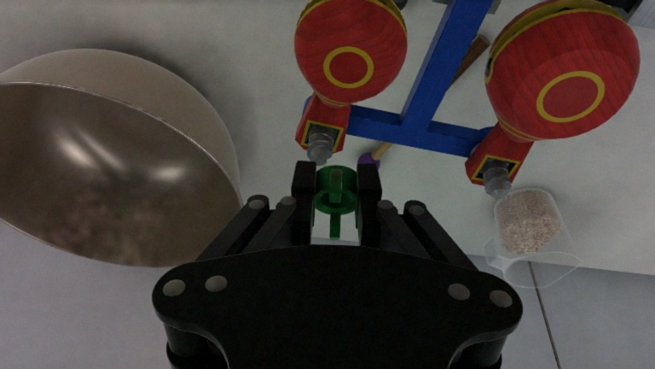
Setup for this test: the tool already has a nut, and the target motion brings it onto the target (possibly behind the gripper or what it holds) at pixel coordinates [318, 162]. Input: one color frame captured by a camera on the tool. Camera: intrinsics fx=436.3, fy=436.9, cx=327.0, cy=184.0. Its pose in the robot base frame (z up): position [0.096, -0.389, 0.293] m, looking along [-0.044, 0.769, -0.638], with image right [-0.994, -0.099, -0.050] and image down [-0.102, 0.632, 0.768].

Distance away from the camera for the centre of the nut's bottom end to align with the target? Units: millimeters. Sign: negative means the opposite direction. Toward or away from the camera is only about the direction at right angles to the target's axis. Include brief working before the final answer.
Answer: Leading end at (336, 178), target at (318, 162)
Gap along the axis ≈ 13.7 mm
Pushed straight on, it lands at (338, 152)
Its miss has a component of 10.8 px closer to the camera
Scale that way ≈ 1.67 px/mm
Offset = 10.8 / 1.67 = 6.5 mm
=> +6.5
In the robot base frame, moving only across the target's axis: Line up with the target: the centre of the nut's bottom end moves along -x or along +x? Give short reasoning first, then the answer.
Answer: Move right ≈ -7.7 mm, along [-1.00, -0.05, 0.00]
Move farther from the camera ≈ 6.4 mm, along [-0.05, 1.00, 0.00]
x: -7.7 × -1.0 + 6.4 × -0.05 = 7.4 mm
=> +x
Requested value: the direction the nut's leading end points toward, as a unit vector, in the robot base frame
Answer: [0.01, -0.07, -1.00]
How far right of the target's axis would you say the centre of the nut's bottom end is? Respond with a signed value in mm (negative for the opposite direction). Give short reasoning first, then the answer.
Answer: Leading end at (336, 178), target at (318, 162)
Gap along the axis ≈ 13.7 mm
Pushed straight on, it lands at (338, 152)
Its miss has a component of 18.7 px right
Scale that way ≈ 2.44 px/mm
Offset = 18.7 / 2.44 = 7.7 mm
=> +7.7
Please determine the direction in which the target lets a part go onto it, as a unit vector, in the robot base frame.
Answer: [0.00, 0.00, -1.00]
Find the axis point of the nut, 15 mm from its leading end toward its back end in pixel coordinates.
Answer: (335, 211)
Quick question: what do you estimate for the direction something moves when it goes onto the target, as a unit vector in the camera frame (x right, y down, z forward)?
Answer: [0.05, -0.77, 0.64]
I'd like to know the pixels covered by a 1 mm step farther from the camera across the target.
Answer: 1.6
